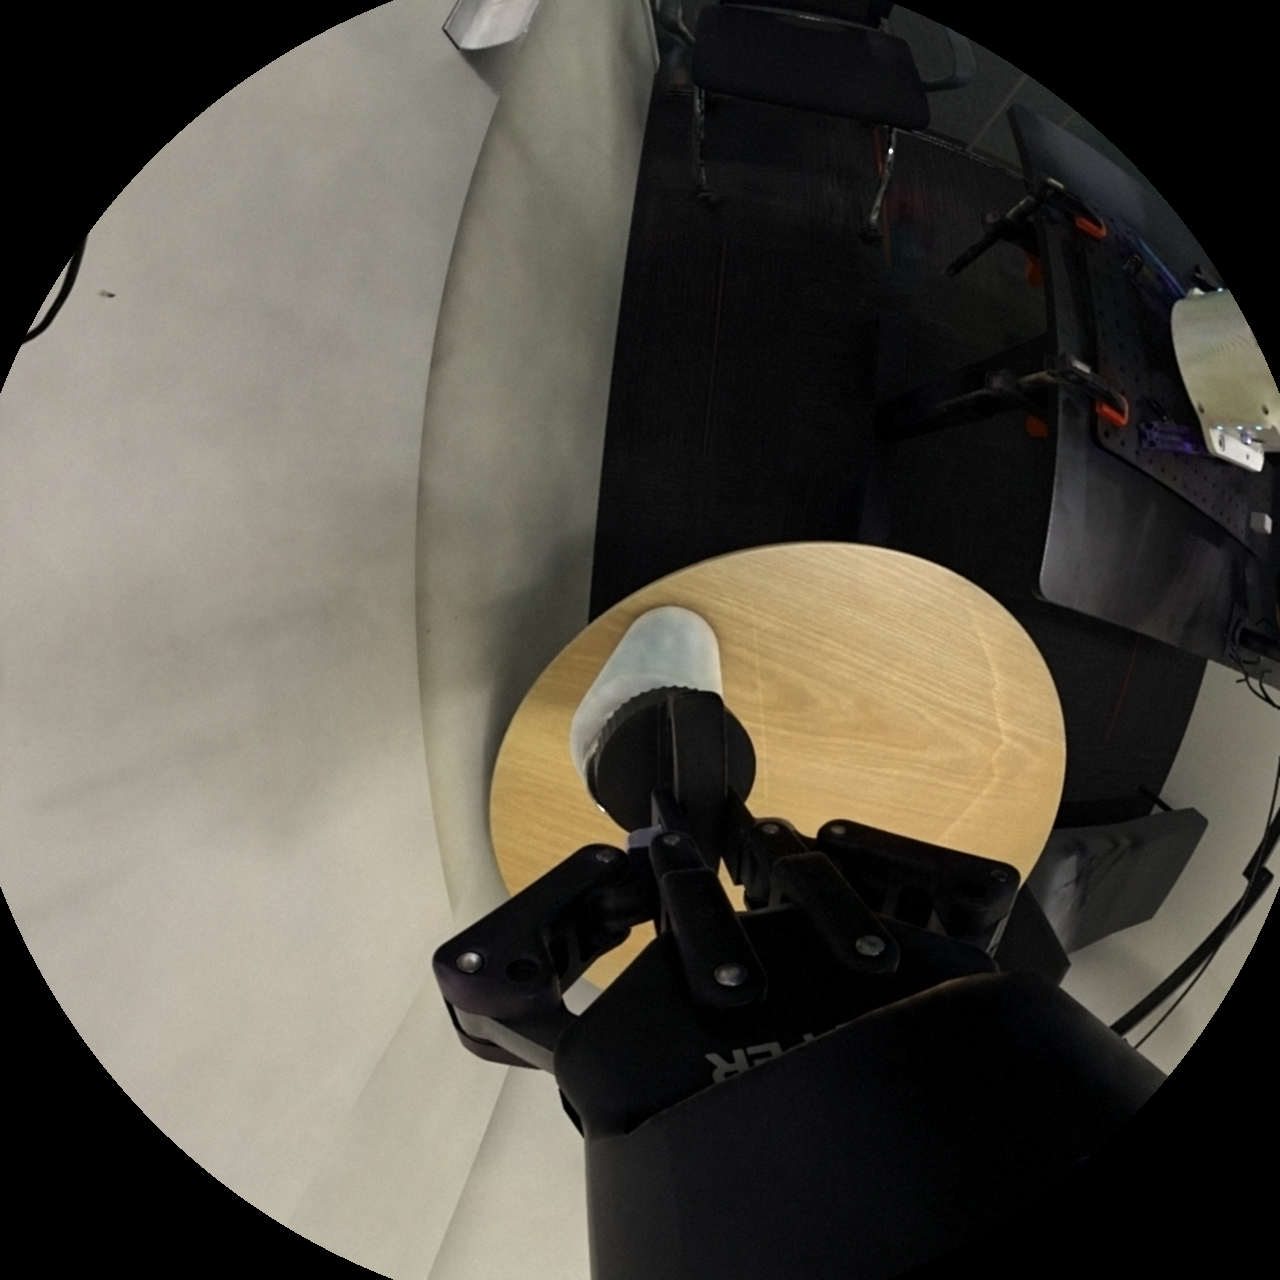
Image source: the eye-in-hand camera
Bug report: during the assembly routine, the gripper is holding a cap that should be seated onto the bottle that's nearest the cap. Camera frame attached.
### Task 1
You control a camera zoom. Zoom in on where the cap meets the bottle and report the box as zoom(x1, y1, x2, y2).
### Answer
zoom(490, 590, 810, 910)
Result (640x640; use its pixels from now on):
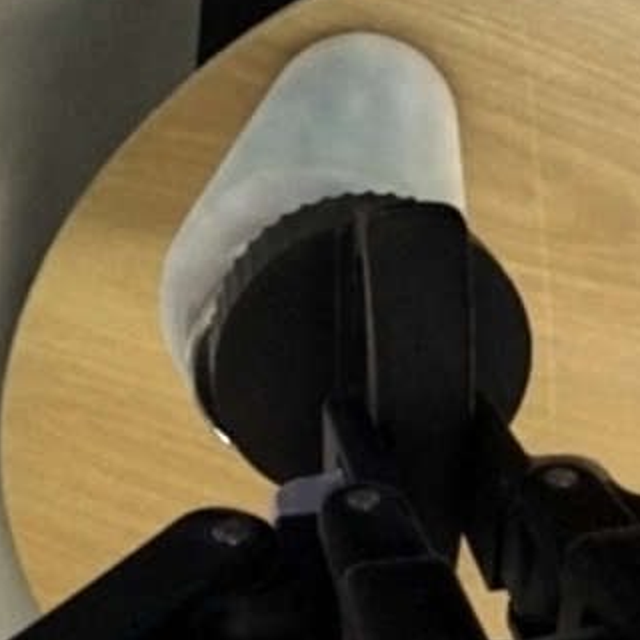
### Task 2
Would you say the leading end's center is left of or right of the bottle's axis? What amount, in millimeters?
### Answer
Right, 12.7 mm
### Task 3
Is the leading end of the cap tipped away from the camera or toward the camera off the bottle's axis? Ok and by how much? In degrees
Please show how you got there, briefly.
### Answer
Leading end at [361, 334]
50 mm back along its center line: [405, 445]
If it were straight, that would be at [340, 465]
The difference has a component of 27.1 px toward the camera
At about 4.39 px/mm, that's 27.1 / 4.39 = 6.2 mm
Its rear end leans asin(6.2 / 50) = 7° that way, so its leading end points away from the camera
Answer: Away, 7 degrees
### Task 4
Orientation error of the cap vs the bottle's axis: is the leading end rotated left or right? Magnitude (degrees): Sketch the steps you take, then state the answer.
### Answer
Leading end at [361, 334]
50 mm back along its center line: [405, 445]
If it were straight, that would be at [340, 465]
The difference has a component of 58.3 px right
At about 5.52 px/mm, that's 58.3 / 5.52 = 10.6 mm
Its rear end leans asin(10.6 / 50) = 12° that way, so its leading end points left
Answer: Left, 12 degrees
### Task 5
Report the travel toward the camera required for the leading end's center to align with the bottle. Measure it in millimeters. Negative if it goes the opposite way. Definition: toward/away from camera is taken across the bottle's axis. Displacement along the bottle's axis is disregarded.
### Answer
-24.2
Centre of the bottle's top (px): [296, 384]
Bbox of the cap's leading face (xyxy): [210, 190, 506, 462]
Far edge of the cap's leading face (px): [336, 463]
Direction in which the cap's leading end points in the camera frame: [-0.10, -0.17, 0.98]
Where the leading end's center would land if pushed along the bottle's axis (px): [365, 312]
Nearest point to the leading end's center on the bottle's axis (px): [290, 409]
